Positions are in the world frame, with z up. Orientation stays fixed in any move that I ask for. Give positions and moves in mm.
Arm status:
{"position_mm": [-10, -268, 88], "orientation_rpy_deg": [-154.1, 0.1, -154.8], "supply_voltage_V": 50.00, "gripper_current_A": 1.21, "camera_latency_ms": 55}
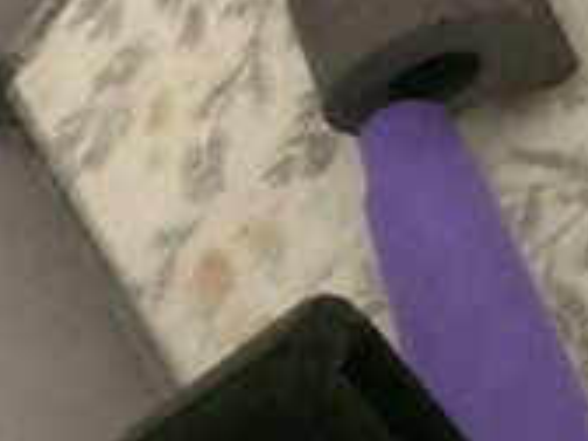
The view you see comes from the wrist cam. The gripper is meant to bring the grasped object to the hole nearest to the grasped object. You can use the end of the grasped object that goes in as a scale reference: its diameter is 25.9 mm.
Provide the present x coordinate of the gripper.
-10 mm

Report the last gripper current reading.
1.21 A
